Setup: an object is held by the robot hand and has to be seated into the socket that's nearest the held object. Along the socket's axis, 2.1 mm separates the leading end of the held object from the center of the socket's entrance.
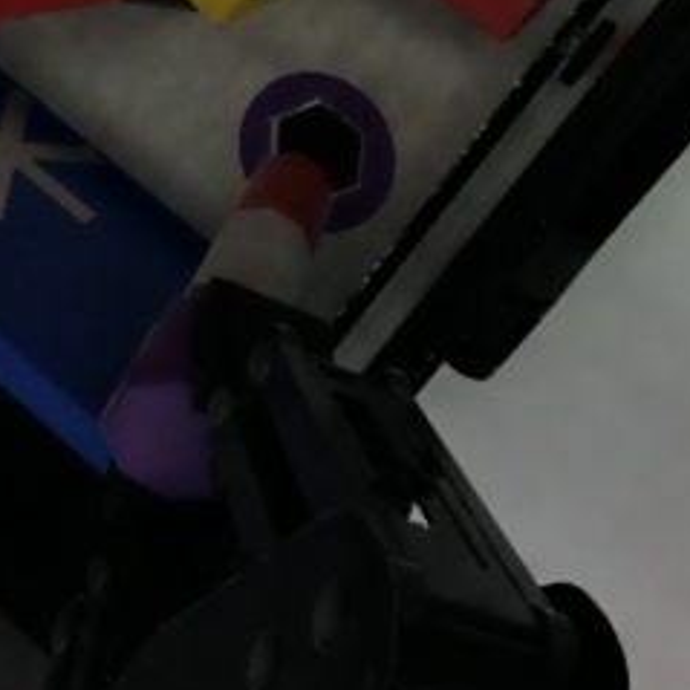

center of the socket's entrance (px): (315, 153)
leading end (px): (301, 170)
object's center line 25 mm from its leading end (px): (272, 230)
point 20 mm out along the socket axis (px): (276, 184)
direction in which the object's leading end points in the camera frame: [0.21, -0.35, 0.91]
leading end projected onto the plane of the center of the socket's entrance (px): (305, 167)
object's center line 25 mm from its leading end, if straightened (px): (249, 211)
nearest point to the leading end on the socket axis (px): (311, 156)
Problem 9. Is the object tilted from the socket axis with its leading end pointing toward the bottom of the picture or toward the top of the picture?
up
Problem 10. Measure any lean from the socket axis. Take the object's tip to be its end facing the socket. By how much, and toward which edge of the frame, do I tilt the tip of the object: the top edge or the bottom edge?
7° toward the bottom edge
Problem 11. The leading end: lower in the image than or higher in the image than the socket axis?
lower
